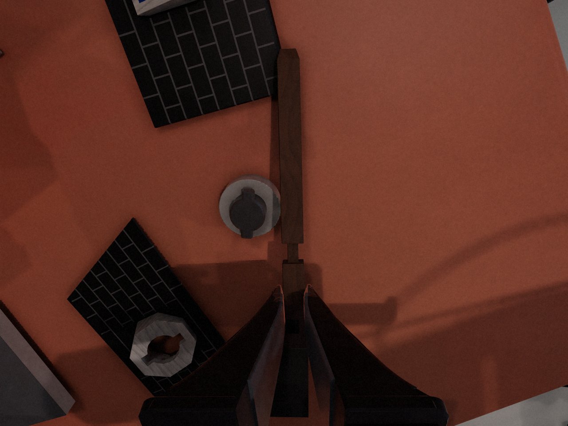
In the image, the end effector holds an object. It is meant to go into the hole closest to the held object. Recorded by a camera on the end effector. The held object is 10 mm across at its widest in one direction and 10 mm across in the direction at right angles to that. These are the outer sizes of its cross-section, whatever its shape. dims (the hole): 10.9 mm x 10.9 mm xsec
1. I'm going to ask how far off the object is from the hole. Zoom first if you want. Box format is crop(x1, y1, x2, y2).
crop(210, 216, 420, 426)
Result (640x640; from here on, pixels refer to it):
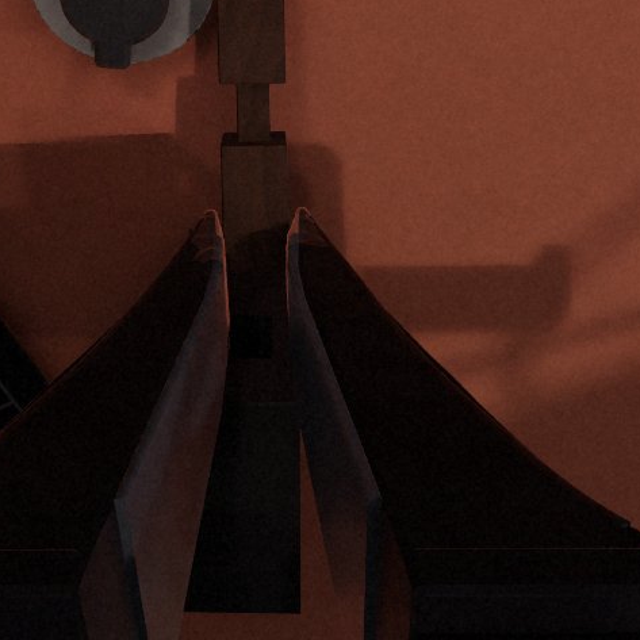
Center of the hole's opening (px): [240, 336]
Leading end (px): [257, 262]
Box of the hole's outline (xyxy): [206, 315, 272, 358]
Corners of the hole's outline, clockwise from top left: [209, 315], [272, 315], [272, 358], [206, 358]
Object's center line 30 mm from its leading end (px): [252, 70]
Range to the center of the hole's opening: 19.7 cm
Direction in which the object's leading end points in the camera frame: [0.03, 1.00, 0.07]
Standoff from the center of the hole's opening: 21.6 mm
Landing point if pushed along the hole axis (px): [259, 373]
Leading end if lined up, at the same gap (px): [236, 228]
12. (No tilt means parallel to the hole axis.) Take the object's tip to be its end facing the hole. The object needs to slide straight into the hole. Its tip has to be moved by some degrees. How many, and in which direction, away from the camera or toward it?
18 degrees, away from the camera.
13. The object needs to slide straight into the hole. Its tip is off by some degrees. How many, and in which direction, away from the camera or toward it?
18 degrees, toward the camera.
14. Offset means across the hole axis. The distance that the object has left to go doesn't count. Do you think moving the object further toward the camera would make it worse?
Yes
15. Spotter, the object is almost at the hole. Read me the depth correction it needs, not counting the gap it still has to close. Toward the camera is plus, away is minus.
-9.3 mm
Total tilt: 18 degrees
